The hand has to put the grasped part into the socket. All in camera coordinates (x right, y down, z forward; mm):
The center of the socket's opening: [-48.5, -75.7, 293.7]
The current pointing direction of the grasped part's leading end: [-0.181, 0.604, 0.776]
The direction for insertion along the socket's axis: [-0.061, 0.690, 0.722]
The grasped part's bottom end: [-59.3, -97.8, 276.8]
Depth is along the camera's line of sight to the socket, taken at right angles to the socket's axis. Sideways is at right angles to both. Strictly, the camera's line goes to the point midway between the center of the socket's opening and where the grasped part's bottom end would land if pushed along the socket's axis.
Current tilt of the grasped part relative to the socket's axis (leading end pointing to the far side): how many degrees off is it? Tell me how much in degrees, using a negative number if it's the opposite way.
6.9

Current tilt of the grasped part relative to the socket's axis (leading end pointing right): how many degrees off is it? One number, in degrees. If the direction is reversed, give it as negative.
-5.9

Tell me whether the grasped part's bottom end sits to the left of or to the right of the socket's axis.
Left

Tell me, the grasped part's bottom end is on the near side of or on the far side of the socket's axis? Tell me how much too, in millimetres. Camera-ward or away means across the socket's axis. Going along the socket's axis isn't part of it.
Far side, 6.4 mm
